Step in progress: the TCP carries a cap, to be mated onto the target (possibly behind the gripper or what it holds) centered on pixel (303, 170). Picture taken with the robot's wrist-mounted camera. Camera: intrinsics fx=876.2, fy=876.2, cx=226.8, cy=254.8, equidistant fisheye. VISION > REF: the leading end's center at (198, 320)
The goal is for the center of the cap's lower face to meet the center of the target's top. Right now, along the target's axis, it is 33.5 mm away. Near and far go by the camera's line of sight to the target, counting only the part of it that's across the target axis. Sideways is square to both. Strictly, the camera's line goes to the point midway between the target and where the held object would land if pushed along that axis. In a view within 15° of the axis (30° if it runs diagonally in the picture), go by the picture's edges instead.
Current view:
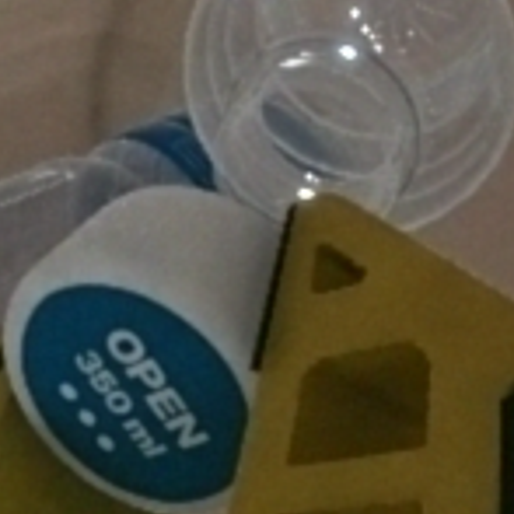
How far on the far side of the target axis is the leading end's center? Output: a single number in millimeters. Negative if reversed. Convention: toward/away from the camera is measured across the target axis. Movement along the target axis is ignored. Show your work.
Leading end at (198, 320), target at (303, 170)
Gap along the axis ≈ 33.5 mm
Pushed straight on, it lands at (268, 196)
Its miss has a component of 39.8 px farther from the camera
Scale that way ≈ 6.68 px/mm
Offset = 39.8 / 6.68 = 6.0 mm
Answer: +6.0
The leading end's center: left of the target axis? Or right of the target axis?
Left
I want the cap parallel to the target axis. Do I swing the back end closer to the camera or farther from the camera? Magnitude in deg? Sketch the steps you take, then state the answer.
Leading end at (198, 320)
10 mm back along its center line: (153, 372)
If it were straight, that would be at (168, 374)
The difference has a component of 6.7 px farther from the camera
At about 8.04 px/mm, that's 6.7 / 8.04 = 0.8 mm
Its back end leans asin(0.8 / 10) = 5° that way, so its leading end points closer to the camera
Answer: Closer, 5°
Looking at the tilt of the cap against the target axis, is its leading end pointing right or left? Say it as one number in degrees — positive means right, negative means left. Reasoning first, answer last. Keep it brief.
Leading end at (198, 320)
10 mm back along its center line: (153, 372)
If it were straight, that would be at (168, 374)
The difference has a component of 13.5 px left
At about 10.5 px/mm, that's 13.5 / 10.5 = 1.3 mm
Its back end leans asin(1.3 / 10) = 7° that way, so its leading end points right
Answer: +7
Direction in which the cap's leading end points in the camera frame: [0.40, -0.44, 0.80]
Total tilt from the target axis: 9°
